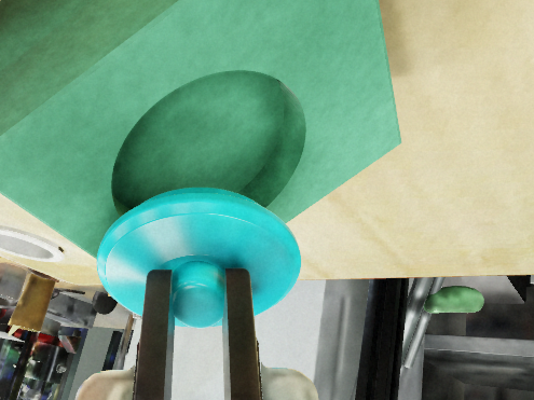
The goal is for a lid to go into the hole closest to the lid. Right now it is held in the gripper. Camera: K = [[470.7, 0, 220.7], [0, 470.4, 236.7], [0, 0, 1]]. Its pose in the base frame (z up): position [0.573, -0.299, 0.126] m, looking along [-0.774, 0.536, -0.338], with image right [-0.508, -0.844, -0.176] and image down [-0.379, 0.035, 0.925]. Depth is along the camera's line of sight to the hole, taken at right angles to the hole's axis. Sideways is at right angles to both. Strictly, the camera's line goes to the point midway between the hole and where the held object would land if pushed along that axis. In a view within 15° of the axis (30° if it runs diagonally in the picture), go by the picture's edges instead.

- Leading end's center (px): (200, 246)
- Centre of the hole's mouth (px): (214, 169)
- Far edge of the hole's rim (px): (244, 225)
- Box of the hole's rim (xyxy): [112, 70, 305, 244]
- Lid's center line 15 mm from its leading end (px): (199, 286)
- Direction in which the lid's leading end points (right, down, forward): [-0.01, -0.74, 0.68]
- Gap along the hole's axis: 0.0101 m
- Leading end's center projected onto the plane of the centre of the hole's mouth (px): (187, 223)
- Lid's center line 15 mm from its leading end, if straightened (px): (221, 283)
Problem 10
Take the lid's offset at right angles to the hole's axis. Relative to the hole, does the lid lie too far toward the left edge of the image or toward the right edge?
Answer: It lies too far toward the left edge.
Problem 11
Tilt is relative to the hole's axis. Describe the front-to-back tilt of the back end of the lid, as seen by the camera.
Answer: Leaning toward the camera
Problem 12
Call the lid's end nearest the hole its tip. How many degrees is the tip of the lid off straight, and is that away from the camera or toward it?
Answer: 10°, away from the camera
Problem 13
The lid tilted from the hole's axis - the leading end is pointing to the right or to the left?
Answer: Right
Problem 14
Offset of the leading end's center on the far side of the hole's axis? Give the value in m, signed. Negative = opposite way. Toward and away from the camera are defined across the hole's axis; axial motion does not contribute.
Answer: 0.0139
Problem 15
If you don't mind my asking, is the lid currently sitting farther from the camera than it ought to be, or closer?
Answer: farther
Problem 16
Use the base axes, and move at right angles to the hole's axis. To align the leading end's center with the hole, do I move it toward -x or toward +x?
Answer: +x
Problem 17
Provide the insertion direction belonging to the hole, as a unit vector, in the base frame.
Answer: [0.00, 0.65, -0.76]
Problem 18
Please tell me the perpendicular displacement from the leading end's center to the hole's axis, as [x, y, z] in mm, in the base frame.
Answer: [10.1, -13.7, -11.7]
